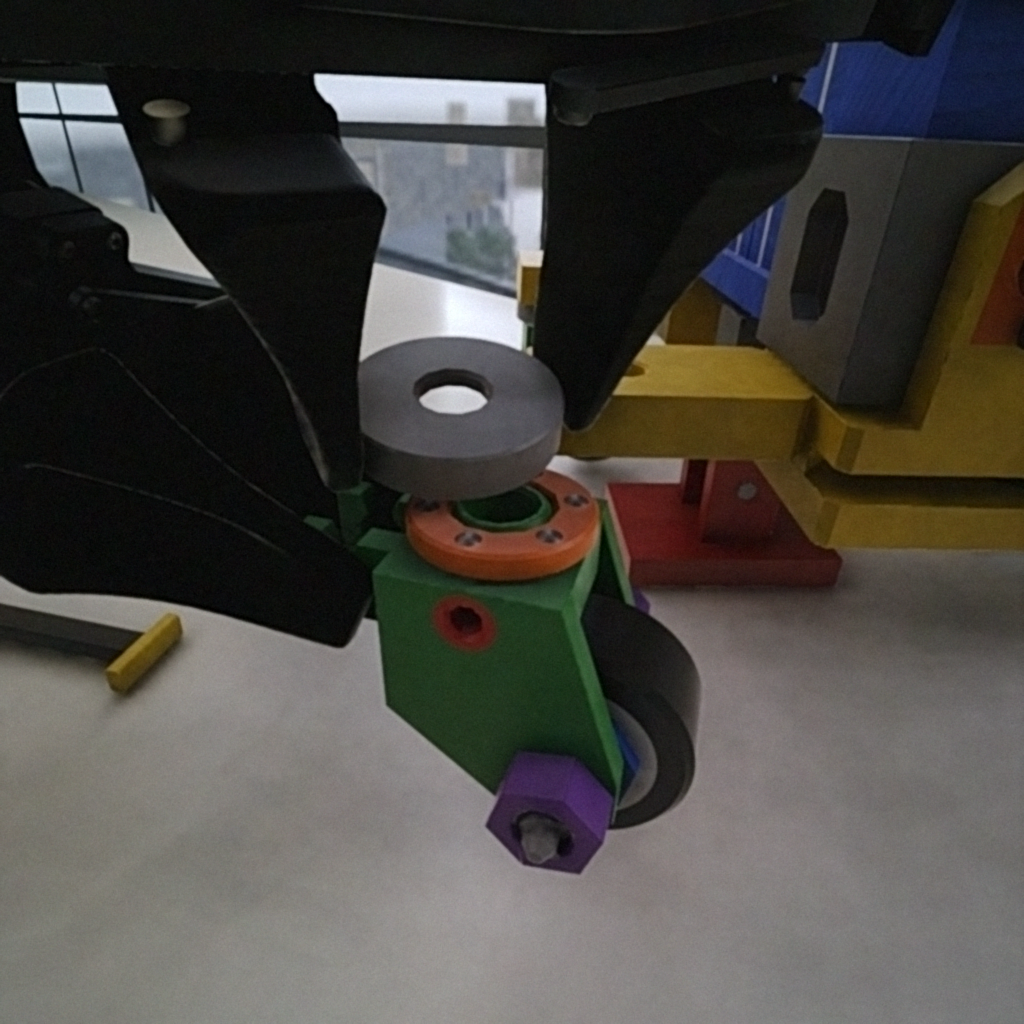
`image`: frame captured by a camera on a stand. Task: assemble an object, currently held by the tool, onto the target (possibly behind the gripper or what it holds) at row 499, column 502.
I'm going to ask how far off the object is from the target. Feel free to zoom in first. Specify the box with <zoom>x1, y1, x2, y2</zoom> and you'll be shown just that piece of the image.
<zoom>210, 210, 670, 670</zoom>
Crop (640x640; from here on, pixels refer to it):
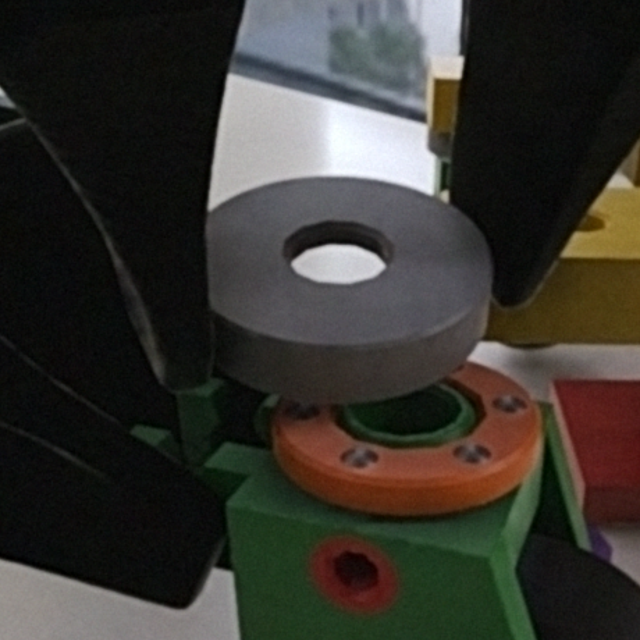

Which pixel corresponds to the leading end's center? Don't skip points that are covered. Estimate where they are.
(338, 306)

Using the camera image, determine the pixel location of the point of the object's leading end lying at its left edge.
(187, 303)

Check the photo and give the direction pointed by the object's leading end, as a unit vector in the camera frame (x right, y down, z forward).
[-0.06, 0.73, 0.68]

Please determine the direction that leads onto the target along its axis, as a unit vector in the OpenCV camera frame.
[-0.02, 0.87, 0.49]

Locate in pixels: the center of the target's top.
(407, 402)

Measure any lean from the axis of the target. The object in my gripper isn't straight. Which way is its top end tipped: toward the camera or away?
Toward the camera.

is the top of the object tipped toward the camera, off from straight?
yes

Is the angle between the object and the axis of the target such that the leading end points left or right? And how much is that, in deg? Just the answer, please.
Left, 1.4°

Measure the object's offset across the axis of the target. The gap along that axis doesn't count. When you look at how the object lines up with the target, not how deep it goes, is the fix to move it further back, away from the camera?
No

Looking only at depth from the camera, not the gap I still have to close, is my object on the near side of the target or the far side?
It's on the far side.

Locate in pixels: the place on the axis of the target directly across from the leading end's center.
(408, 349)

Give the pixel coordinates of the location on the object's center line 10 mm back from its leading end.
(338, 253)

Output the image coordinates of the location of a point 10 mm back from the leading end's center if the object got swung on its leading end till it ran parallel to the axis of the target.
(337, 246)

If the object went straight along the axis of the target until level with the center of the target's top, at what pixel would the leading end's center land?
(339, 356)

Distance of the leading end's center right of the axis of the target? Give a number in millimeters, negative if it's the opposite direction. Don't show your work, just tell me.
-10.4

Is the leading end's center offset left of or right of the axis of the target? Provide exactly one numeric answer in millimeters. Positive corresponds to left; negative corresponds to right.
10.4

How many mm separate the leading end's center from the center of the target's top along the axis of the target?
8.7 mm
